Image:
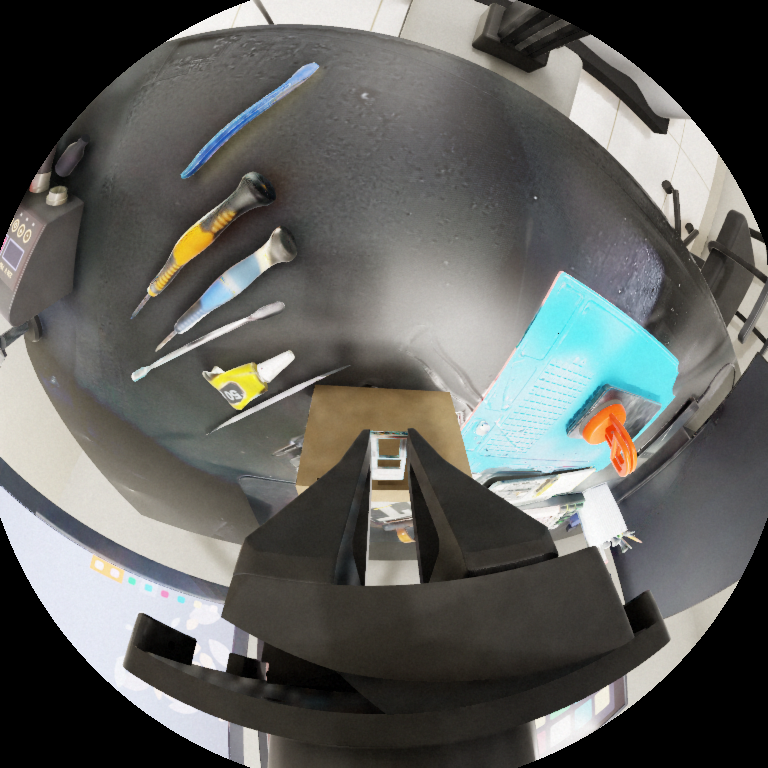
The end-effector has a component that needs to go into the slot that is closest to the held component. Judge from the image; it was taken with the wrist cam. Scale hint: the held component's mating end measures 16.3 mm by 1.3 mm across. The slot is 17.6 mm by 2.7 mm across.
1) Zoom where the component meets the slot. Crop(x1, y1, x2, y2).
crop(330, 420, 440, 530)
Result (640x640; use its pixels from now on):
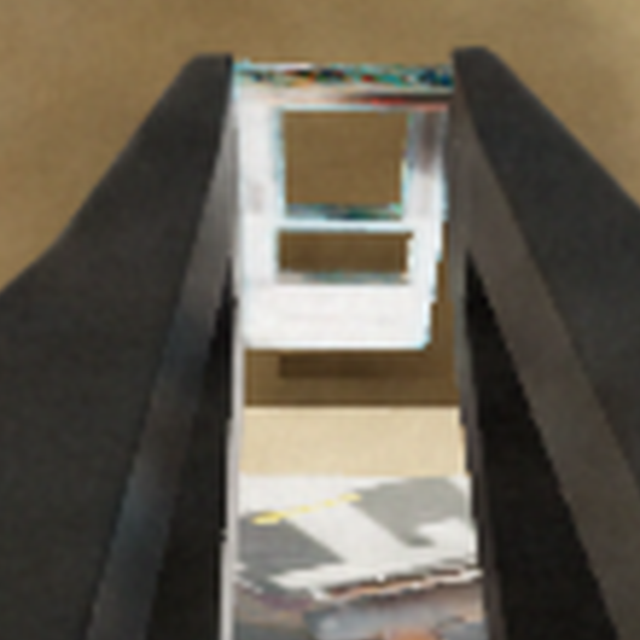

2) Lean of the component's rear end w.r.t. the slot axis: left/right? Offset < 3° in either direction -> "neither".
Left

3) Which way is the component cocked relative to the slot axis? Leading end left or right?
Right

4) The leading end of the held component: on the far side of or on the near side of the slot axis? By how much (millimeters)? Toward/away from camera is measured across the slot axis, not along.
Near side, 5.0 mm

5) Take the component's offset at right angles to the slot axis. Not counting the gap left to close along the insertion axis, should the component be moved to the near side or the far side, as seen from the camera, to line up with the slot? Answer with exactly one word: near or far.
far

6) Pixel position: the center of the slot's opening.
[370, 368]

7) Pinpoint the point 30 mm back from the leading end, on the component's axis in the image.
[348, 139]

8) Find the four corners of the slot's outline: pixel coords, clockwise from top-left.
[277, 354], [460, 356], [462, 380], [278, 378]

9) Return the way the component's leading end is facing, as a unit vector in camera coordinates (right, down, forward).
[-0.03, 0.76, 0.65]

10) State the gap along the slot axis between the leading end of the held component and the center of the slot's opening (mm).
11.8 mm

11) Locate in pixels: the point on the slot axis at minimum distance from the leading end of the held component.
[387, 307]

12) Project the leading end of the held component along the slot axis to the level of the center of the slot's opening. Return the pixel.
[319, 402]
